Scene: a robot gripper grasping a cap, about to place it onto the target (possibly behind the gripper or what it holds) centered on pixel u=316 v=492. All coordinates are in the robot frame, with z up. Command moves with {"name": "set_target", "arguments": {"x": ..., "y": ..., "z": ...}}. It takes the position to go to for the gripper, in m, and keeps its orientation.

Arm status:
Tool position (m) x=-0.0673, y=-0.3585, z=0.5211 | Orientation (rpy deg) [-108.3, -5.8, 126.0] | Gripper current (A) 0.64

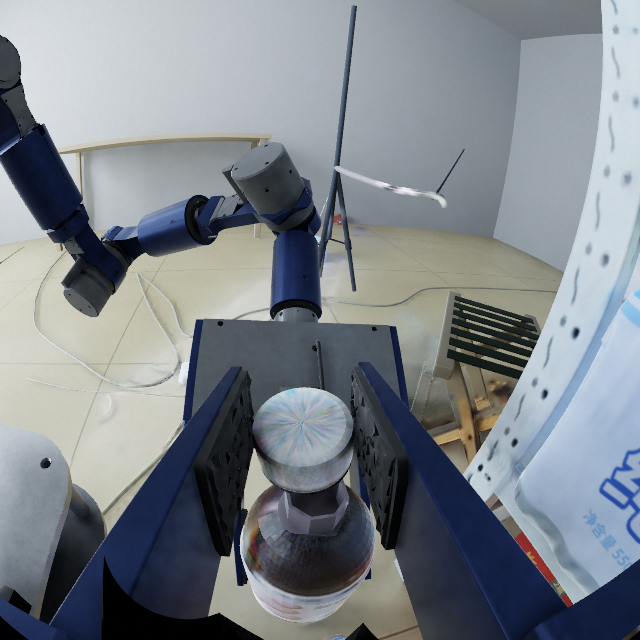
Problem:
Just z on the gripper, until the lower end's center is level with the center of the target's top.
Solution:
{"name": "set_target", "arguments": {"x": -0.0673, "y": -0.3585, "z": 0.4940}}
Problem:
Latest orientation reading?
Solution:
[-108.3, -5.8, 126.0]
